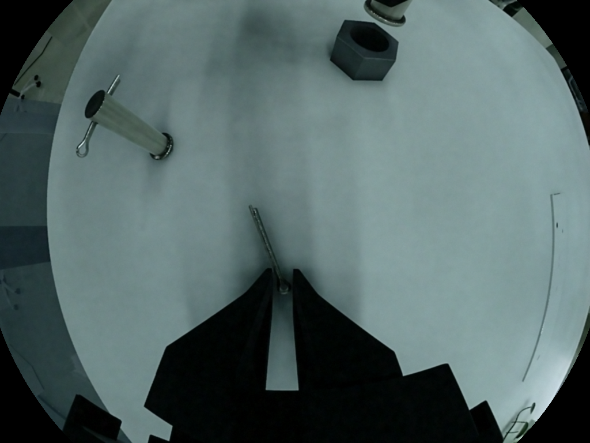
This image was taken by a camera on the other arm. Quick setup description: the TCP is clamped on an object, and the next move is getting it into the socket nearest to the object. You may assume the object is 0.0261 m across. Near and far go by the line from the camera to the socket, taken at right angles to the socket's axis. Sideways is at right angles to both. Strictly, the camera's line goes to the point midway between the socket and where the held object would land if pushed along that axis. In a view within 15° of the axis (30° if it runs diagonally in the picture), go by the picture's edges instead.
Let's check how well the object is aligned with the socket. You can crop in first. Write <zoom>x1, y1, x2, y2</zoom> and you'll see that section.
<zoom>330, 0, 430, 100</zoom>
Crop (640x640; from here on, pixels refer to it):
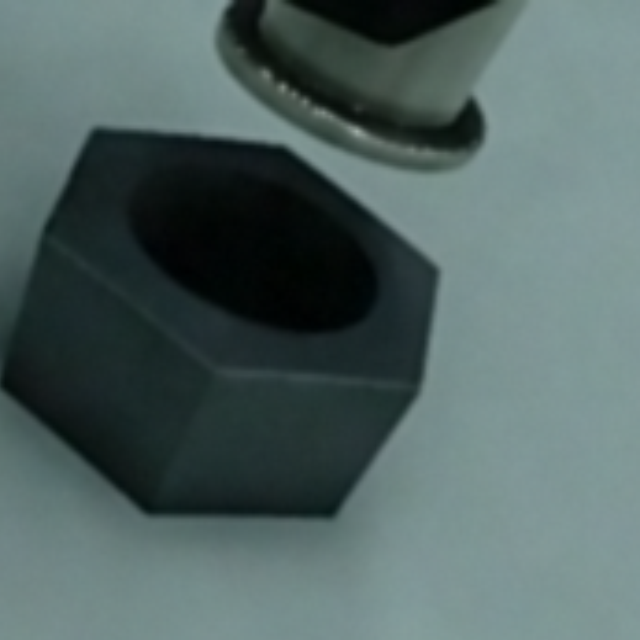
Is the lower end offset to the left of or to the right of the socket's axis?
Right
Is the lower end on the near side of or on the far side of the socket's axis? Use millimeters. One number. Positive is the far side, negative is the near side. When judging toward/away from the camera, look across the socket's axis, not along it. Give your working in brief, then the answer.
Lower end at [346, 88], socket at [255, 243]
Gap along the axis ≈ 20.6 mm
Pushed straight in, it lands at [278, 228]
Its miss has a component of 24.1 px to the far side
Scale that way ≈ 5.01 px/mm
Offset = 24.1 / 5.01 = 4.8 mm
=> +4.8
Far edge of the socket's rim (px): [283, 185]
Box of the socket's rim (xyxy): [126, 165, 377, 332]
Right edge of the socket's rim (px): [376, 302]
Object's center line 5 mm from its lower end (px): [366, 52]
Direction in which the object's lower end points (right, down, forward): [-0.07, 0.00, 1.00]
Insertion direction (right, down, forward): [-0.04, 0.01, 1.00]
